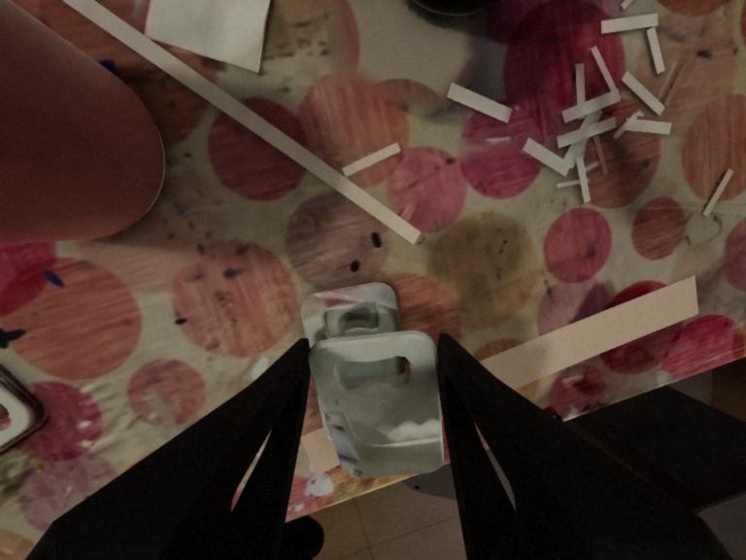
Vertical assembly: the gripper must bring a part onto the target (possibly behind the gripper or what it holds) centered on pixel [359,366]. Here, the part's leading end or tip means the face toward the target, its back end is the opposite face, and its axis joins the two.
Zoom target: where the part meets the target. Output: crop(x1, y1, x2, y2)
crop(170, 180, 550, 560)
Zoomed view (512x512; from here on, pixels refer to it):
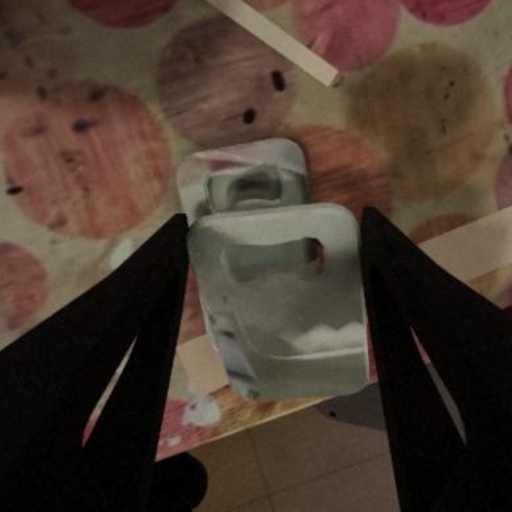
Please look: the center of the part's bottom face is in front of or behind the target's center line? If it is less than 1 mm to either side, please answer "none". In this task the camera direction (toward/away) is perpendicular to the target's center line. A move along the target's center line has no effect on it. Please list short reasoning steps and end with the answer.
Leading end at [286, 310], target at [255, 251]
Gap along the axis ≈ 31.2 mm
Pushed straight on, it lands at [272, 263]
Its miss has a component of 16.6 px away from the viewer
Scale that way ≈ 2.35 px/mm
Offset = 16.6 / 2.35 = 7.1 mm
Answer: Behind
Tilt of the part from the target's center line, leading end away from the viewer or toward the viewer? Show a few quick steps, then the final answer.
Leading end at [286, 310]
10 mm back along its center line: [286, 338]
If it were straight, that would be at [292, 330]
The difference has a component of 7.8 px away from the viewer
At about 2.96 px/mm, that's 7.8 / 2.96 = 2.6 mm
Its back end leans asin(2.6 / 10) = 15° that way, so its leading end points toward the viewer
Answer: Toward
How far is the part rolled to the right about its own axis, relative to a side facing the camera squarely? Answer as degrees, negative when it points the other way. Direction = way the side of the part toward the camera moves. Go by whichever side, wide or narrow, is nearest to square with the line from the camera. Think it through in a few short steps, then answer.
Across its leading end, its midline runs from [211, 316] to [363, 303]
Square to the camera, that would run from [210, 310] to [363, 310]
So it's rolled about 7° to the left
Answer: -7
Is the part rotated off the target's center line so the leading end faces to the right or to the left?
Right
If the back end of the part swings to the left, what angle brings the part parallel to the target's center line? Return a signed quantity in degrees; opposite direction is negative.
-13
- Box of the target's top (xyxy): [178, 142, 326, 351]
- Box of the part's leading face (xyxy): [179, 196, 368, 391]
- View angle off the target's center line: 26°
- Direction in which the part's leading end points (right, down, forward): [0.02, -0.47, 0.88]
